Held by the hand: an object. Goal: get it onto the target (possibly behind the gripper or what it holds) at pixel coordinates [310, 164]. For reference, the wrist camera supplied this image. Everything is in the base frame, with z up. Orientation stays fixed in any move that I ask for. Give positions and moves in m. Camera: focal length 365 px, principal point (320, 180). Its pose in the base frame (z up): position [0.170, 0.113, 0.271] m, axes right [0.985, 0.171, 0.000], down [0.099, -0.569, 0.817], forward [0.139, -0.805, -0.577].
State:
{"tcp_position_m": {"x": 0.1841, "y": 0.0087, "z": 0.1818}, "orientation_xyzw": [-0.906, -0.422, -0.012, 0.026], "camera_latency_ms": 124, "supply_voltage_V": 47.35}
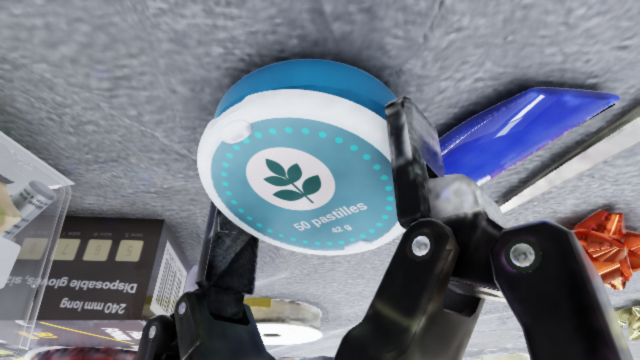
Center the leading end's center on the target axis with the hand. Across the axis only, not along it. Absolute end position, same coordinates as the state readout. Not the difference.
{"x": 0.1855, "y": 0.0028, "z": 0.1818}
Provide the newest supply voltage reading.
47.35 V
